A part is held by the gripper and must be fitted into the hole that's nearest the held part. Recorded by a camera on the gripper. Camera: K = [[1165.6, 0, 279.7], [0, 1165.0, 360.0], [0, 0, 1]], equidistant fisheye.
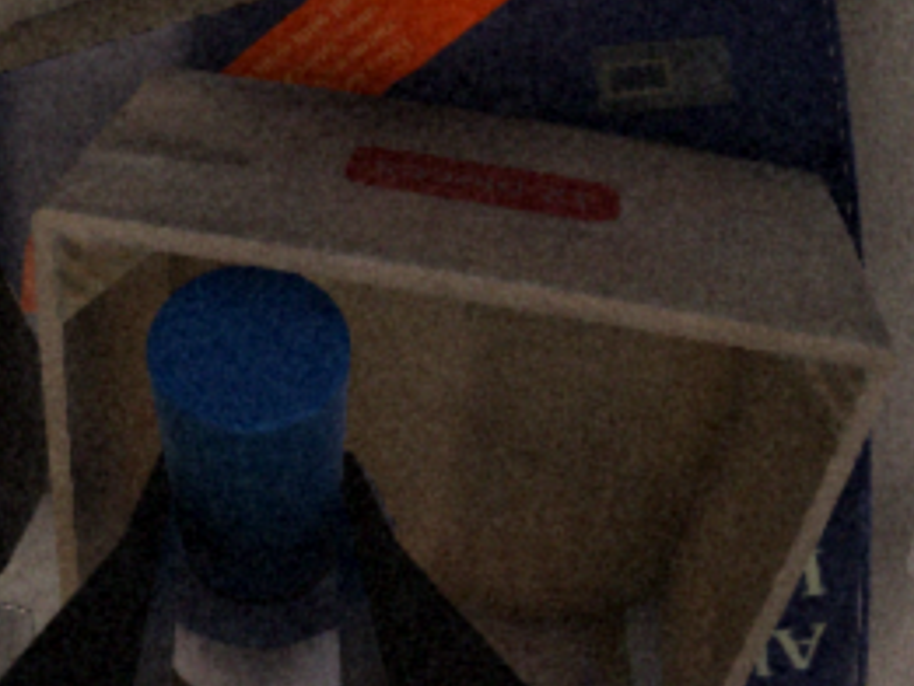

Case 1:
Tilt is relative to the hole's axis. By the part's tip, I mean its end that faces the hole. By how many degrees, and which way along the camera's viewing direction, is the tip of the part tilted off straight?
2° away from the camera
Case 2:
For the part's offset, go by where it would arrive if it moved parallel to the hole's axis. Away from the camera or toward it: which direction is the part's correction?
Away from the camera.
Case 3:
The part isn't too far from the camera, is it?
No, it isn't.
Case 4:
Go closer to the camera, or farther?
Farther.
